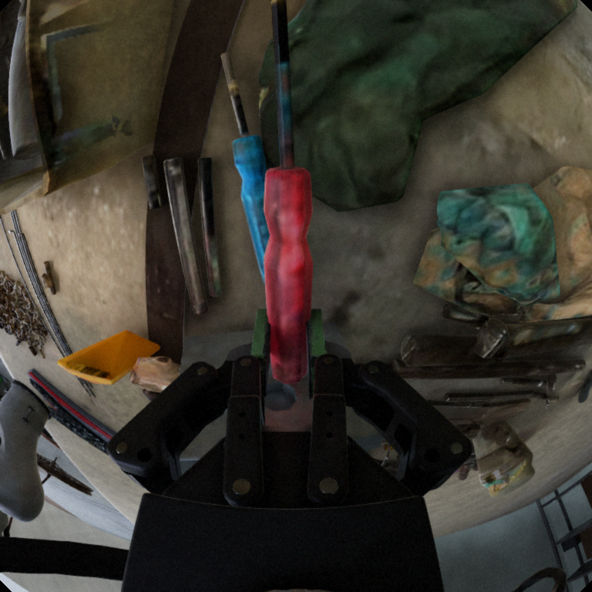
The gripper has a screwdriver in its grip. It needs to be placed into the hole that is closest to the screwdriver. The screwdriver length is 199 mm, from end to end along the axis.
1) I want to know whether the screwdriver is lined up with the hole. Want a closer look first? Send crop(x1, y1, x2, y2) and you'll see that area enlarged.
crop(180, 230, 410, 460)
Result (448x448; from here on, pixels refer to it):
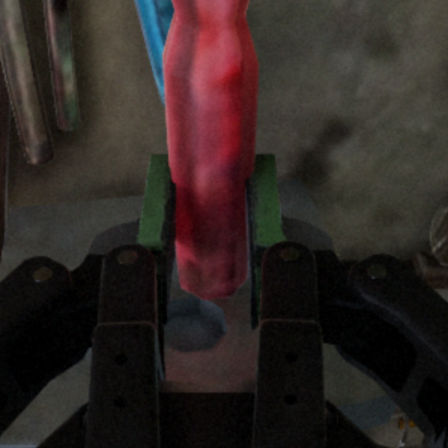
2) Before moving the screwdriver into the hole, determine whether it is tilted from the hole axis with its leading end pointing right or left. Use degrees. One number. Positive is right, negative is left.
1
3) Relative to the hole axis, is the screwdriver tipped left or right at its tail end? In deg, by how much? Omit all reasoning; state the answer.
Left, 1 degree
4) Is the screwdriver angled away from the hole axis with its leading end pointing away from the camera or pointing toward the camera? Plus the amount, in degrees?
Away, 3 degrees
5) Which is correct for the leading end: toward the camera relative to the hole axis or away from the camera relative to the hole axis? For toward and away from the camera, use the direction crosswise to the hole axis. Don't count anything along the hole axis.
Away
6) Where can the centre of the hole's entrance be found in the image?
(190, 323)
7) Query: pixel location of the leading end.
(212, 276)
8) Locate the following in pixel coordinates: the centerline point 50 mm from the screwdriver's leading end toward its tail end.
(209, 159)
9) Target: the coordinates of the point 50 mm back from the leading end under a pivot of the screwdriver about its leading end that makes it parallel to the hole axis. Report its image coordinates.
(211, 153)
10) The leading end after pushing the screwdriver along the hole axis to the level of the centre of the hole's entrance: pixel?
(212, 305)
